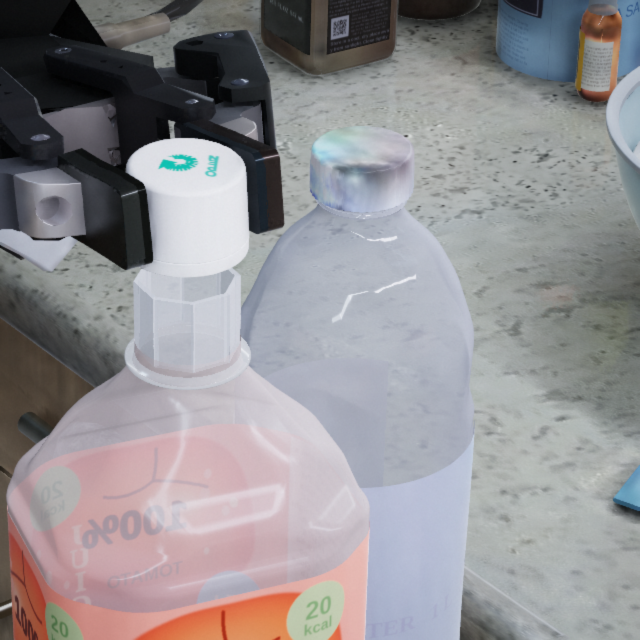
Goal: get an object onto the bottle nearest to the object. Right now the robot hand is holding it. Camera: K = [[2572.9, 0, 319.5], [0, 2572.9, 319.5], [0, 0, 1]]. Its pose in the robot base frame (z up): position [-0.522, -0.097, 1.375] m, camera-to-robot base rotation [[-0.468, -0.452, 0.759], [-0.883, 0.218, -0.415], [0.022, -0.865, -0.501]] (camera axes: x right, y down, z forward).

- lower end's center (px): (184, 244)
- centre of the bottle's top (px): (187, 278)
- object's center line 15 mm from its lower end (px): (185, 193)
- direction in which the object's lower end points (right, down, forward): [-0.05, 0.85, 0.53]
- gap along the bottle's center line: 8.7 mm
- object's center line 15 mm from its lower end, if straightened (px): (184, 192)
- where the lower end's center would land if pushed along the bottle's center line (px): (184, 274)
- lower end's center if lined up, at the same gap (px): (186, 248)
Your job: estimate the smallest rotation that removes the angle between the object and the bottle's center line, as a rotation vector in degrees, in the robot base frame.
[0, 2, 0]
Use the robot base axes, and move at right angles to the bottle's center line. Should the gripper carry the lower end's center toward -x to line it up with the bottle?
yes
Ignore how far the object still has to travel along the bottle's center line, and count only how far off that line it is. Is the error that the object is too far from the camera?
Yes
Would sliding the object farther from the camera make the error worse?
Yes
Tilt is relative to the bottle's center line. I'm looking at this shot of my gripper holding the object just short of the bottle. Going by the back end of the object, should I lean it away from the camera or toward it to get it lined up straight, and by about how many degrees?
Away from the camera, 2°
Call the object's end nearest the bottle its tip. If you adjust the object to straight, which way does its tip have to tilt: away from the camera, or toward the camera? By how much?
Toward the camera, 2 degrees
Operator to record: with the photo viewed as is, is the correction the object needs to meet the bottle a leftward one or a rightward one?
Rightward
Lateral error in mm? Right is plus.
-0.6 mm
